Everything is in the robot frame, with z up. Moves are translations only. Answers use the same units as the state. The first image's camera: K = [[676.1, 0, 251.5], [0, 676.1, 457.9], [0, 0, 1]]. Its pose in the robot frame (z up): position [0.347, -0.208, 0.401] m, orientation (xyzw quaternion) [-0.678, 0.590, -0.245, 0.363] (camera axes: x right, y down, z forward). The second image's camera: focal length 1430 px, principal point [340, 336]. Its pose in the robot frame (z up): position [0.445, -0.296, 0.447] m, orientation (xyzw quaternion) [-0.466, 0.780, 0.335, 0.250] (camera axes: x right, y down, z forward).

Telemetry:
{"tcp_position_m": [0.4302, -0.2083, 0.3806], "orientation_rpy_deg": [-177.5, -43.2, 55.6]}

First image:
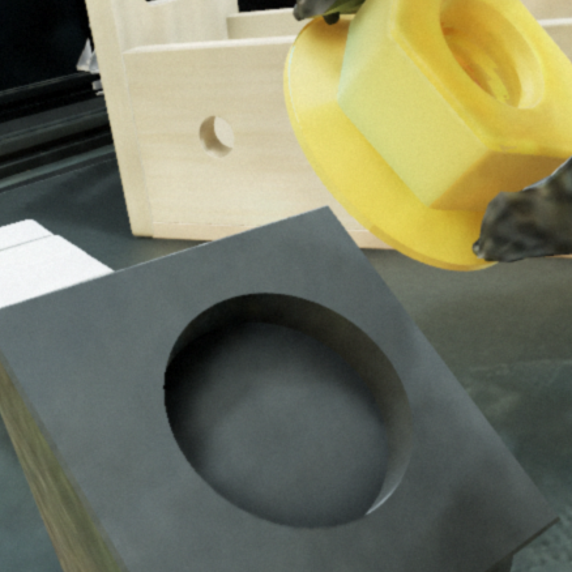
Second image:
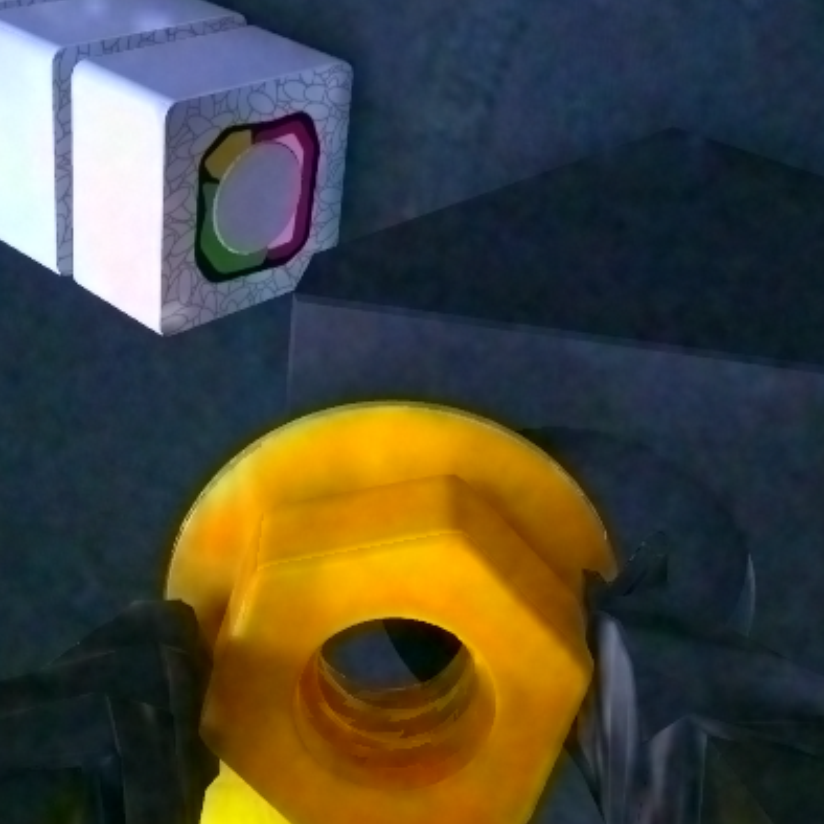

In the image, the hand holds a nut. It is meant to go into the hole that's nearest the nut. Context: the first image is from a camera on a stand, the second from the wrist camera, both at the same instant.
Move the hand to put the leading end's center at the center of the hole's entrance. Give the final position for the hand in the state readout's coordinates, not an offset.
[0.4211, -0.1938, 0.3499]

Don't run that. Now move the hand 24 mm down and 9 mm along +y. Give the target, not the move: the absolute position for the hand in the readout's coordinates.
[0.4302, -0.1993, 0.3566]
